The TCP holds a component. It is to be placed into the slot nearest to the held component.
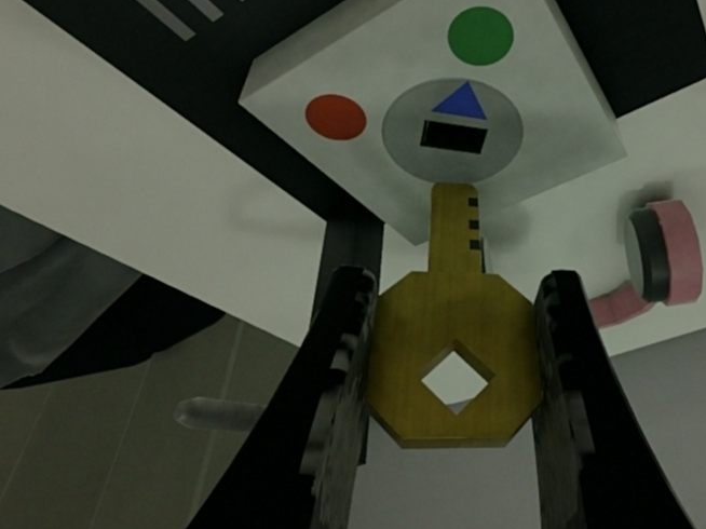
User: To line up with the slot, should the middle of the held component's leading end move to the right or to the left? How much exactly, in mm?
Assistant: Right, 0.3 mm
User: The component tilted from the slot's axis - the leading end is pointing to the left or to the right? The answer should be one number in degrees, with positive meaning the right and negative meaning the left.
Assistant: 0.9
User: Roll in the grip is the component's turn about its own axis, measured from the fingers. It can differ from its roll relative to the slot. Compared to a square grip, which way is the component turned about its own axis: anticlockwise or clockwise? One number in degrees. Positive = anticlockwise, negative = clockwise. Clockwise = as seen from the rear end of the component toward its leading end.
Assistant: -2.6
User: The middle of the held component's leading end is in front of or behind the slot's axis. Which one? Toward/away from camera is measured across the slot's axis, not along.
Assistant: Behind
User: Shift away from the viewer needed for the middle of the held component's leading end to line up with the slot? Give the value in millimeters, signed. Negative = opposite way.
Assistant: -7.9
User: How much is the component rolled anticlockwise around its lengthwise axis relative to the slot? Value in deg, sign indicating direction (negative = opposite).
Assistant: 5.9
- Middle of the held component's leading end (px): (453, 185)
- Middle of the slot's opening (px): (453, 137)
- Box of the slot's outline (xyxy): [423, 122, 484, 151]
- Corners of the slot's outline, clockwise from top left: (427, 122), (484, 131), (478, 151), (423, 144)
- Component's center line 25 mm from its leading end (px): (454, 283)
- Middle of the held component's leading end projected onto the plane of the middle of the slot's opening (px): (453, 164)
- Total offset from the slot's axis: 7.9 mm
